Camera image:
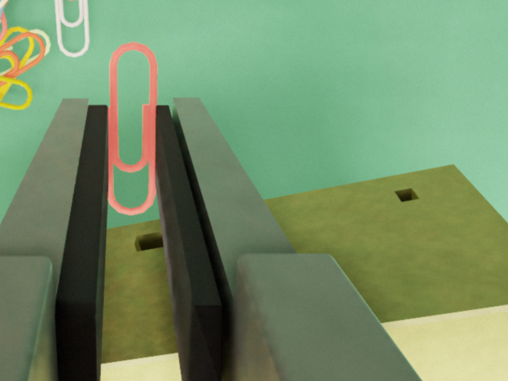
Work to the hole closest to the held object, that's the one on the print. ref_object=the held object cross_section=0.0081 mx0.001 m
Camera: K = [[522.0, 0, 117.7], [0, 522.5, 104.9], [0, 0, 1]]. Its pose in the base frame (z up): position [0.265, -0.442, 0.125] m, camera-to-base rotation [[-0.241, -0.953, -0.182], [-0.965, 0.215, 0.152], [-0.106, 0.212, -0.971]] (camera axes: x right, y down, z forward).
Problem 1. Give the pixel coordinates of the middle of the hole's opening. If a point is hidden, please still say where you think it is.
(165, 238)
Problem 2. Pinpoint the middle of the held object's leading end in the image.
(131, 215)
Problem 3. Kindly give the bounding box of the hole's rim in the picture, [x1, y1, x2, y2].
[134, 225, 198, 251]
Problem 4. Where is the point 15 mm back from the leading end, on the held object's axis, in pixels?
(130, 124)
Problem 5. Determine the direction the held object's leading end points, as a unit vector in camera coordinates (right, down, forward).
[0.01, 0.98, 0.20]
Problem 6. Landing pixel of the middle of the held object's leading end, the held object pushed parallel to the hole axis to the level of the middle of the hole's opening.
(140, 243)
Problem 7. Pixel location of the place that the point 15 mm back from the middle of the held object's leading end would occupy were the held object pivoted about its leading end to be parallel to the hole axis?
(105, 138)
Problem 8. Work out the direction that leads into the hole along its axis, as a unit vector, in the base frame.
[-0.96, 0.00, -0.29]
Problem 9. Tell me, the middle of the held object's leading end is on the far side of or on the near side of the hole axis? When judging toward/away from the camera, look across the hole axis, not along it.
Far side
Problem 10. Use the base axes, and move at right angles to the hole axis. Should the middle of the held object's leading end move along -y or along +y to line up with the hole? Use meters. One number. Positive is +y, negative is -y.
-0.004
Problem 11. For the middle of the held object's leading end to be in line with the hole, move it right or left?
Right
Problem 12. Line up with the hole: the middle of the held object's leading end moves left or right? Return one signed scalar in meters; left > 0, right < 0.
-0.004
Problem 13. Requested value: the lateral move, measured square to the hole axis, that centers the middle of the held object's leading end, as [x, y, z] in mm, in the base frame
[0.0, -4.3, 0.0]
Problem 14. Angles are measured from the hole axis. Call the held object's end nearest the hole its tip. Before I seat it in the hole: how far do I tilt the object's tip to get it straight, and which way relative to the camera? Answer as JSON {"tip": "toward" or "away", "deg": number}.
{"tip": "away", "deg": 15}
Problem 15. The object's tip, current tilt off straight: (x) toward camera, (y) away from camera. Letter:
x
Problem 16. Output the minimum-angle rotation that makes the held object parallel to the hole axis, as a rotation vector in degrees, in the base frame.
[-4, -17, 13]
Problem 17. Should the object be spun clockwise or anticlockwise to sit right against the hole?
clockwise
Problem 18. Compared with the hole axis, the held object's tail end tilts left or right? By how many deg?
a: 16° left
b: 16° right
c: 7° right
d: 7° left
b
